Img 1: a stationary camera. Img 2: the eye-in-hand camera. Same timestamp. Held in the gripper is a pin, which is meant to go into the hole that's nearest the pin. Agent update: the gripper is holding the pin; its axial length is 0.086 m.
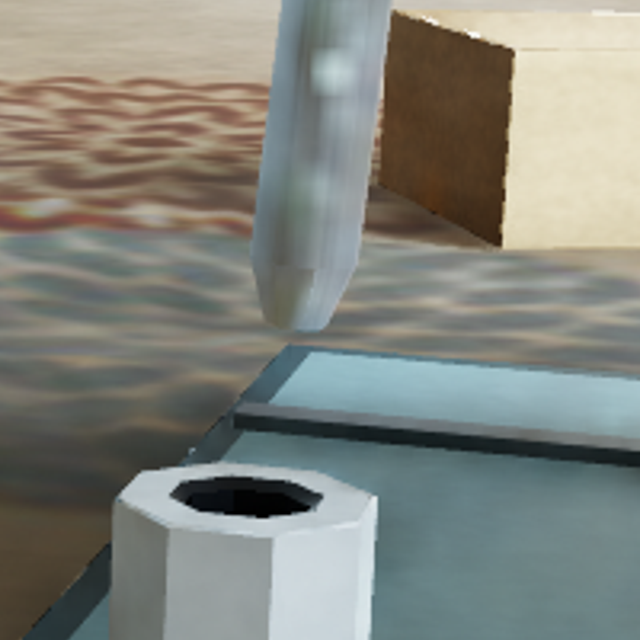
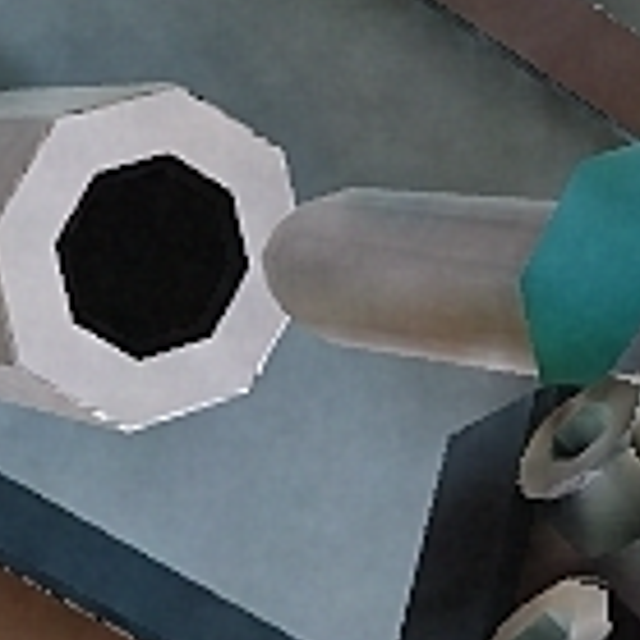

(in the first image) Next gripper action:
Swing the pin's rear end 4.4 degrees left, pivoting on its leading end. Shift the pin 3.5 mm left and 1.5 mm towards the camera. Then guide it straight in.
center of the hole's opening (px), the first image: [246, 496]
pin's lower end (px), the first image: [295, 326]
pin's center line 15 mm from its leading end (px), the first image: [316, 157]
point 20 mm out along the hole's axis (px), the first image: [257, 275]
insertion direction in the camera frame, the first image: [-0.03, 0.98, 0.21]
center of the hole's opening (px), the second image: [153, 255]
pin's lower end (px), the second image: [296, 260]
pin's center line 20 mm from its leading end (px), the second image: [458, 278]
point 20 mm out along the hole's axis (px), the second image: [270, 267]
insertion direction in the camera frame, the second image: [-0.49, 0.09, 0.87]
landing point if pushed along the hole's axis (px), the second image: [206, 251]
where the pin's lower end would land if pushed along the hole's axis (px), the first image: [286, 493]
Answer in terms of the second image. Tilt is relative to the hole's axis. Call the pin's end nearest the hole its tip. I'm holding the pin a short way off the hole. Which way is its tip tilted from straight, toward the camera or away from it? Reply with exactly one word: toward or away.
toward
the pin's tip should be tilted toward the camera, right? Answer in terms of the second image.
no
